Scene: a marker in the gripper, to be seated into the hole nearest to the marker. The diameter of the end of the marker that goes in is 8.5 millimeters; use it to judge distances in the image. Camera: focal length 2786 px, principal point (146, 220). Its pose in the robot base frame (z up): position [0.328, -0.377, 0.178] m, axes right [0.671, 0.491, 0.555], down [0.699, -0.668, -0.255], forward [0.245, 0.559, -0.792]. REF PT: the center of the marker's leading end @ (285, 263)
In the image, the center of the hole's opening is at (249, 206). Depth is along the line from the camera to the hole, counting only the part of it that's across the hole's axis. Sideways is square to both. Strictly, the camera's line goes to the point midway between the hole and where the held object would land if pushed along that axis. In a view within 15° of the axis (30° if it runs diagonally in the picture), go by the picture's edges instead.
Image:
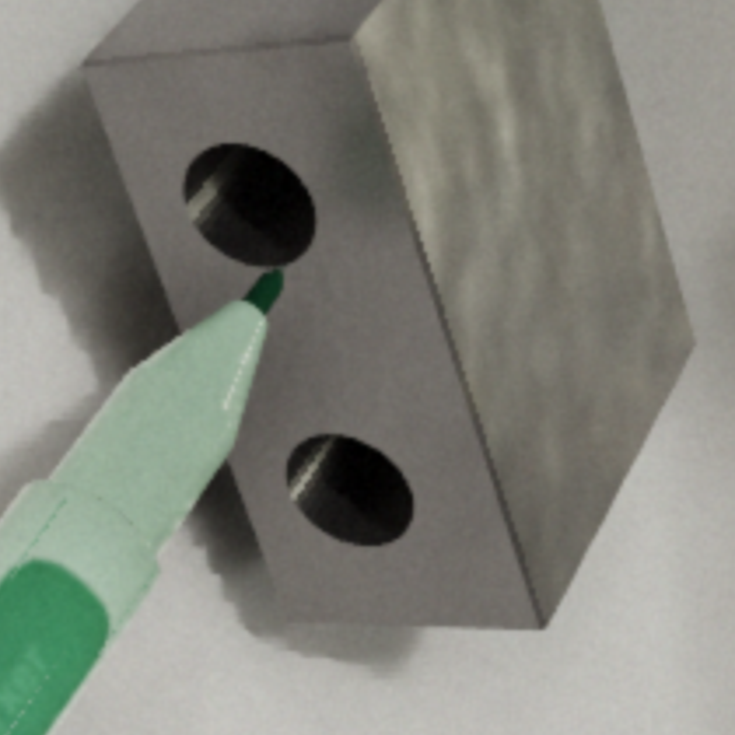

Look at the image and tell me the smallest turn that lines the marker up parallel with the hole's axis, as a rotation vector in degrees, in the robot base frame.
[-14, 0, -6]

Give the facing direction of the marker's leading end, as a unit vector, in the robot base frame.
[0.00, 1.00, 0.04]

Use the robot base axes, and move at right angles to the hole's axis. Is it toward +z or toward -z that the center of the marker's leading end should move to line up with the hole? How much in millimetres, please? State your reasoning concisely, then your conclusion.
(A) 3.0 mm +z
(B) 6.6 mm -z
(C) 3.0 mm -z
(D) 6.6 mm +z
Move to the right ≈ -4.3 mm, along [0.95, -0.04, 0.31]
Move away from the viewer ≈ 1.8 mm, along [0.30, -0.23, -0.93]
z: -4.3 × 0.31 + 1.8 × -0.93 = -3.0 mm
Final answer: C

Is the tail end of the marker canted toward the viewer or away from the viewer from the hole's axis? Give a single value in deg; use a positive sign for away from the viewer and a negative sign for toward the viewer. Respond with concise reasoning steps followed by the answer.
If it were straight, the marker would be seen about 42° from end-on
It's seen about 57° from end-on
Its tail end leans 57 - 42 = 15° away from the viewer, so its leading end points toward the viewer
Final answer: 15

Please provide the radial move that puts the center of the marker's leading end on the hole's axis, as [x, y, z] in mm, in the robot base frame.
[-3.6, -0.2, -3.0]

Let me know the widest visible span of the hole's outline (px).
145 px

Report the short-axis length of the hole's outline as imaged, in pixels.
109 px

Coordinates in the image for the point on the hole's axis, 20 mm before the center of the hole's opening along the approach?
(120, 368)

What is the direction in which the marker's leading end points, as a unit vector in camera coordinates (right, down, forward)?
[0.52, -0.68, 0.53]

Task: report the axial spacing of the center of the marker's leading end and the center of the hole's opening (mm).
4.4 mm

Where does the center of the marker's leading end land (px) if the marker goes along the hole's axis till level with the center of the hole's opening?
(311, 229)
